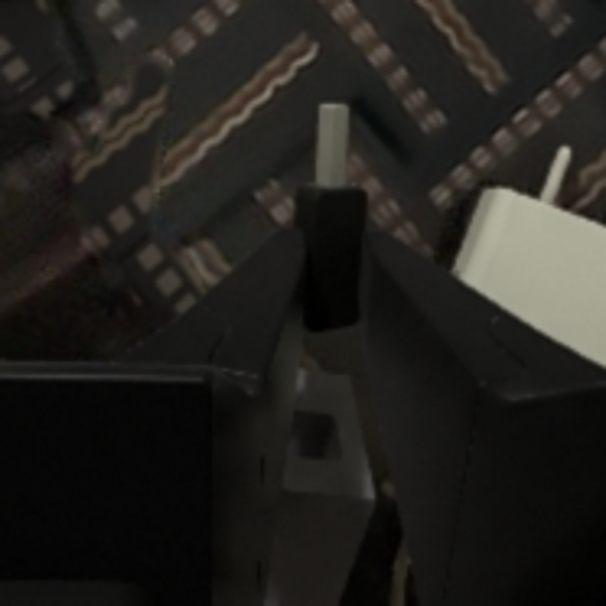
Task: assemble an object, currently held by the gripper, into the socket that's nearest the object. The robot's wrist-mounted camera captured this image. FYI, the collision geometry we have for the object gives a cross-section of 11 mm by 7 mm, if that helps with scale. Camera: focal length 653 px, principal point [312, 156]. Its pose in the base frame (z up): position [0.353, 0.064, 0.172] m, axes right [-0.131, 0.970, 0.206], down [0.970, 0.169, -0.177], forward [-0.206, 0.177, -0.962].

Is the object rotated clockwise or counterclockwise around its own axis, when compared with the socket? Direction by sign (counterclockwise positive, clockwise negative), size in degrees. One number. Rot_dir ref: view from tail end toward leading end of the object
23
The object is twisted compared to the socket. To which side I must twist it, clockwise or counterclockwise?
Clockwise
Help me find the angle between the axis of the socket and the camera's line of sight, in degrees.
47 degrees
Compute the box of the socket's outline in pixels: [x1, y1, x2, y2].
[256, 405, 343, 462]
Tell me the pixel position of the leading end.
[325, 323]
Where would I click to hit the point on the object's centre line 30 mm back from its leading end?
[333, 148]
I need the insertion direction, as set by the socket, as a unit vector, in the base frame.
[0.84, -0.01, -0.55]
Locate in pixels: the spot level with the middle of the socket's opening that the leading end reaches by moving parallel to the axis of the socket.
[302, 400]
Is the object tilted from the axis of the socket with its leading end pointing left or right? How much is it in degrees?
right, 13 degrees
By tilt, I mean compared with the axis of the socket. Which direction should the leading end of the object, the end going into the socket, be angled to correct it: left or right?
left
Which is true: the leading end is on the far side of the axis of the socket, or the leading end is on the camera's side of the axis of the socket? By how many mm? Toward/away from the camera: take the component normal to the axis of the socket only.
far side, 7.7 mm
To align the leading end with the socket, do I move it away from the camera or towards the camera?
towards
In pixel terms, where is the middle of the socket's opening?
[298, 432]
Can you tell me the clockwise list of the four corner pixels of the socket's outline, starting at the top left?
[256, 405], [335, 414], [343, 462], [256, 452]
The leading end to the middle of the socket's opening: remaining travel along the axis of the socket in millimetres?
16.8 mm
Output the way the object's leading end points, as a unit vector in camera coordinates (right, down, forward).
[-0.04, 0.99, 0.15]
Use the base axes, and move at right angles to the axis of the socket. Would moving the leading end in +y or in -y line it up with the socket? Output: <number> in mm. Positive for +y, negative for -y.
-1.4
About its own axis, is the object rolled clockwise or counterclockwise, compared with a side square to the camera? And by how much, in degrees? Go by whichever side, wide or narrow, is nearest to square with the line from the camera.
counterclockwise, 33 degrees
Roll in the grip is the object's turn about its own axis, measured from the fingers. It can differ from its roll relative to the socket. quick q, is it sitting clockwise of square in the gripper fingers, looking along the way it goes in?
no
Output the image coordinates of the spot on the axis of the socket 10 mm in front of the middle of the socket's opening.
[312, 386]
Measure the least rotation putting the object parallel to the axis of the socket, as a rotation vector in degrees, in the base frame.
[-5, 14, -8]
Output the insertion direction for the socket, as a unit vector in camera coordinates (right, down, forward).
[-0.23, 0.91, 0.35]
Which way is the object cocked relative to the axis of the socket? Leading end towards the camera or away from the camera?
towards
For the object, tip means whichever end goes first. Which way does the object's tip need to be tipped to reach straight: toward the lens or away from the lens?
Away from the lens, by 11°.
